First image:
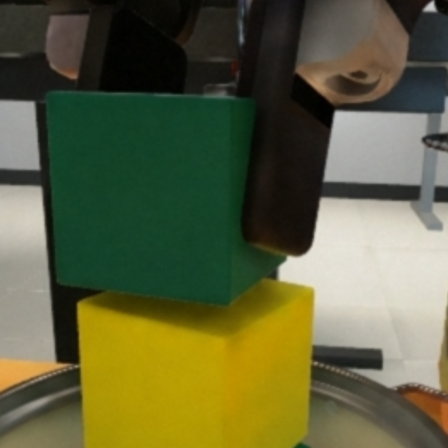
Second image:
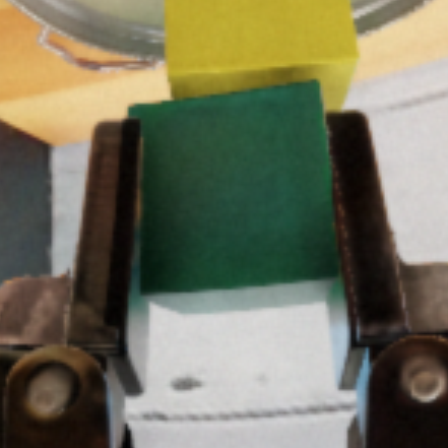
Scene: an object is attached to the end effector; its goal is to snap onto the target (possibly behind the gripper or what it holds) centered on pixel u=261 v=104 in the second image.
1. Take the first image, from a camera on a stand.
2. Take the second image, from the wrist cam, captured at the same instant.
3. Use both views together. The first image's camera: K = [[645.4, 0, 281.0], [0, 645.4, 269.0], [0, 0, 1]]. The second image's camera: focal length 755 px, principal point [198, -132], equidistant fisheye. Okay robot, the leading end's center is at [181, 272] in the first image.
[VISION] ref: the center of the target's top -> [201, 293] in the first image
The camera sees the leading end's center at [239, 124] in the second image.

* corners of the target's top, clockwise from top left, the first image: [73, 300], [184, 260], [317, 286], [226, 339]
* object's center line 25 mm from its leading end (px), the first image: [180, 121]
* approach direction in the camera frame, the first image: [-0.03, 0.96, 0.28]
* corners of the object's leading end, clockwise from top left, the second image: [124, 103], [318, 76], [335, 139], [176, 160]
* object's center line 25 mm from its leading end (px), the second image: [249, 274]
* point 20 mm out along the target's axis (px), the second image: [272, 221]
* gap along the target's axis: 3 mm
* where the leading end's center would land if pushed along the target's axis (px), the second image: [237, 106]
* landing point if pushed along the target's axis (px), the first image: [181, 289]

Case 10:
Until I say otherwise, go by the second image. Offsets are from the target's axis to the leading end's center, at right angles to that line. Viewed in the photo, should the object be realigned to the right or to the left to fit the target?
Right

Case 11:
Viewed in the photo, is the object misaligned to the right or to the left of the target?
Left

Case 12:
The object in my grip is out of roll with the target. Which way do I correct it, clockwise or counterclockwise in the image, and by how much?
Clockwise, by 11°.

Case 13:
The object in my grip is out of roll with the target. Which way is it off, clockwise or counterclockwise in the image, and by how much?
Counterclockwise, by 11°.

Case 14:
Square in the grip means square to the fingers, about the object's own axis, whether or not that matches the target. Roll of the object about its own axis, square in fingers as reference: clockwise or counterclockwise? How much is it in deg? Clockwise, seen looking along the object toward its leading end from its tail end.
counterclockwise, 11°

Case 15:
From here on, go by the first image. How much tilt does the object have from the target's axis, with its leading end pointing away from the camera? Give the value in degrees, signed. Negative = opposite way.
-1
